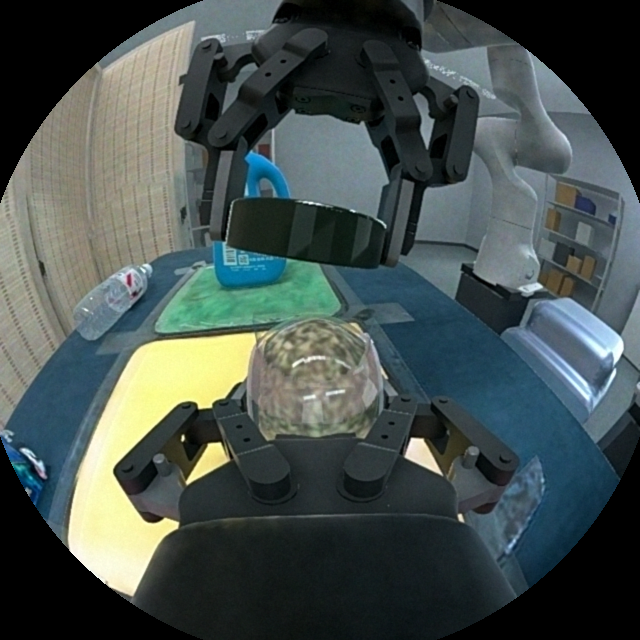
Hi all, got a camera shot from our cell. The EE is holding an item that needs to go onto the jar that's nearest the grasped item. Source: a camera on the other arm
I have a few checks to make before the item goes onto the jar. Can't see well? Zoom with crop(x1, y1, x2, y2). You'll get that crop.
crop(200, 180, 410, 390)
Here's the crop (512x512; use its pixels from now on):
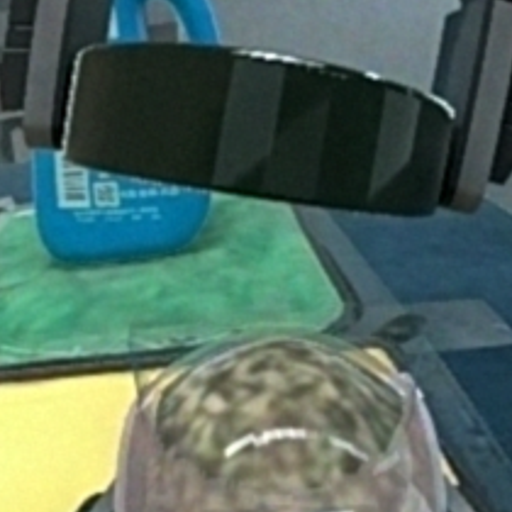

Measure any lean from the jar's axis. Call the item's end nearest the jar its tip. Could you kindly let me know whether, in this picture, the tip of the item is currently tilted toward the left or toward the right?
The tip is tilted toward the left.

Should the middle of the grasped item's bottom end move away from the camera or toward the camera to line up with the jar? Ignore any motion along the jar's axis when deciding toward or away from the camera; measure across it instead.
Away

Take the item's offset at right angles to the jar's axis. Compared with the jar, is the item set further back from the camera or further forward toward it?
Further forward

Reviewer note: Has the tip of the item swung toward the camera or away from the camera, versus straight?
The tip has swung 11° toward the camera.
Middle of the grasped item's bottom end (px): (250, 178)
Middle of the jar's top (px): (276, 364)
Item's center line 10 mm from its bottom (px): (259, 122)
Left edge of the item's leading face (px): (72, 156)
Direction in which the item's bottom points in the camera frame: [-0.17, 0.93, 0.34]
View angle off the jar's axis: 56°

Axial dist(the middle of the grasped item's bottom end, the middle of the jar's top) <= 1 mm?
No
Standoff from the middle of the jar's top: 40.6 mm
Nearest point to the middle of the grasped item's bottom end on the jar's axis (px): (274, 174)
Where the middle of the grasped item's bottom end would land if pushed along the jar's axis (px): (256, 371)
